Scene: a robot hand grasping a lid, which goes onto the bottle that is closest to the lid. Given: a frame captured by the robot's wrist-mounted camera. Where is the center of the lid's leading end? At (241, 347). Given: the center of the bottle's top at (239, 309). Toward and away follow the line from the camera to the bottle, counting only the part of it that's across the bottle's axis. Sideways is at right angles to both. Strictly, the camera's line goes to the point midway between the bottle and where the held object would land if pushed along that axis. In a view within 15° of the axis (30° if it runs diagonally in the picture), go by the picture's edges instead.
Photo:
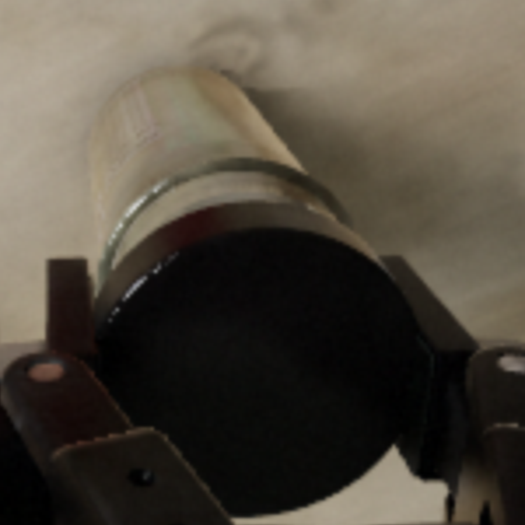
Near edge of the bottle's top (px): (196, 200)
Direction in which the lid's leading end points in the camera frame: [-0.01, -0.40, 0.92]
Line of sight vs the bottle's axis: 28°
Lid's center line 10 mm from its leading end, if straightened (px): (254, 379)
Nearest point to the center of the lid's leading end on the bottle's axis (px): (262, 366)
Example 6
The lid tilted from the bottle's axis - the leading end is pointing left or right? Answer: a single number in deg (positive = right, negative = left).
0
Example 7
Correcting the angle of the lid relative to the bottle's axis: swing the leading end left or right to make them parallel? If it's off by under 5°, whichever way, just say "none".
none
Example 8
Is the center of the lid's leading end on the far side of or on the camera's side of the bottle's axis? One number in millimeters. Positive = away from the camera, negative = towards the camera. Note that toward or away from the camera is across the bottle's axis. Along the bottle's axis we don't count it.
-4.6
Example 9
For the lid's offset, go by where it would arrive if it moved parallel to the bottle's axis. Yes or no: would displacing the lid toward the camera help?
No
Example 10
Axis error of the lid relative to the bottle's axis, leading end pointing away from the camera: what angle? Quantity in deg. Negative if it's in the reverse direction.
-1
